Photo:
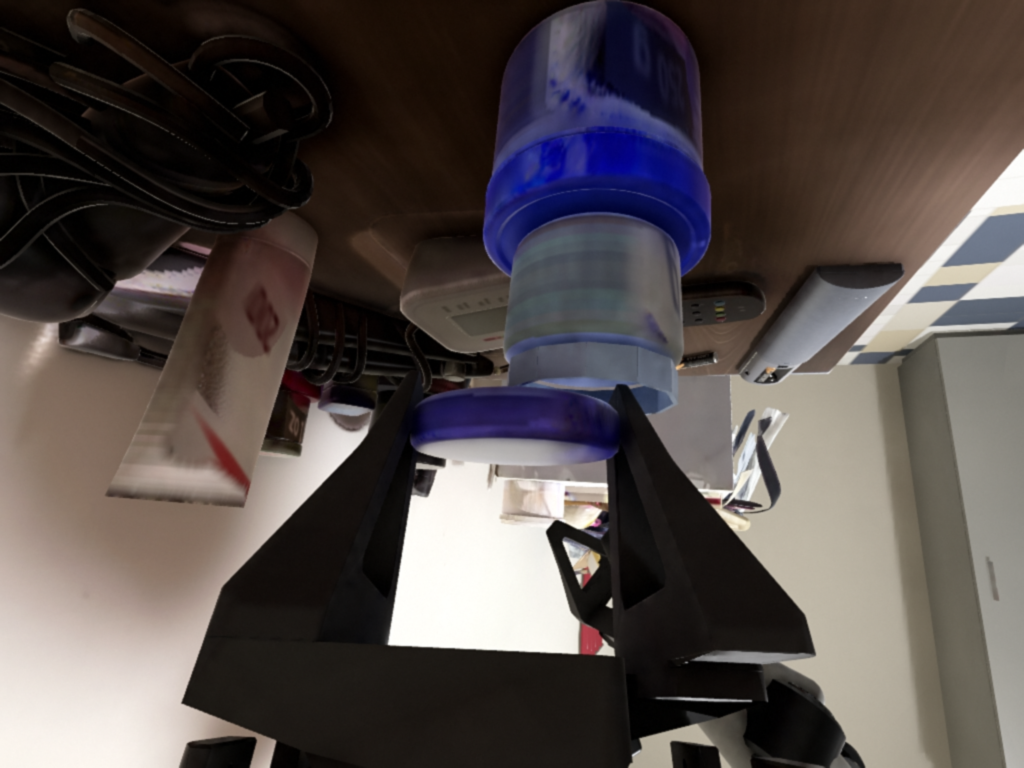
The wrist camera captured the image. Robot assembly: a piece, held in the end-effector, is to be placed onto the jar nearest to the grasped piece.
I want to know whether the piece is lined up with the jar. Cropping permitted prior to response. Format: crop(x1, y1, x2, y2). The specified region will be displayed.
crop(320, 140, 840, 660)
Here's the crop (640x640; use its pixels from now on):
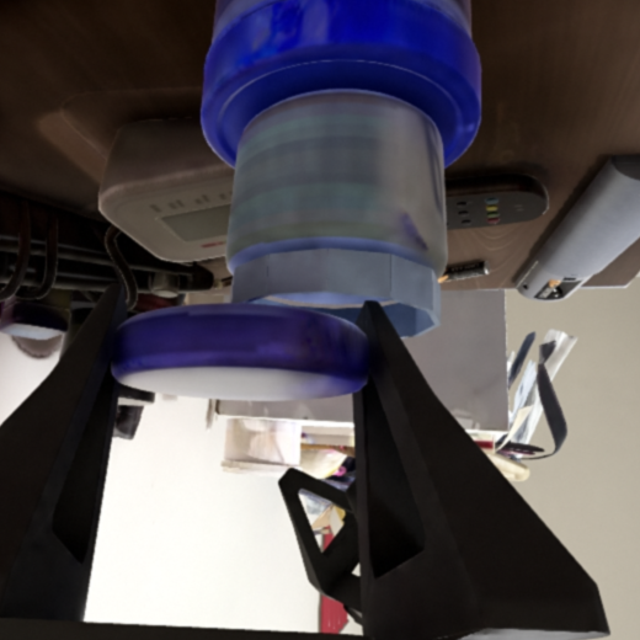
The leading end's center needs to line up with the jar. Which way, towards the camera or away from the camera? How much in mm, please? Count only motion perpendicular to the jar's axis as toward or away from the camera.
away, 10 mm
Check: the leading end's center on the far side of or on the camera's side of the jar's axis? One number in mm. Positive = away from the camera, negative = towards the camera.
-10
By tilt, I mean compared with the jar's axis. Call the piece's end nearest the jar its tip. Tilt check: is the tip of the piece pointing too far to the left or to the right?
left
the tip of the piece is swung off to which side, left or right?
left
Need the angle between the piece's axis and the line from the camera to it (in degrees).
77°
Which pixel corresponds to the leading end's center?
[243, 332]
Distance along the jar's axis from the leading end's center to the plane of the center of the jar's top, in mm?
7 mm
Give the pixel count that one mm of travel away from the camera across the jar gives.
1.0
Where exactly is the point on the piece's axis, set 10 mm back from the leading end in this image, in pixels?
[241, 373]
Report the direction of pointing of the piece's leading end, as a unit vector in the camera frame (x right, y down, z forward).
[0.05, -0.96, 0.28]
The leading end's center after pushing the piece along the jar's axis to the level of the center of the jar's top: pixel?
[245, 306]
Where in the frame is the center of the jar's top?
[330, 321]
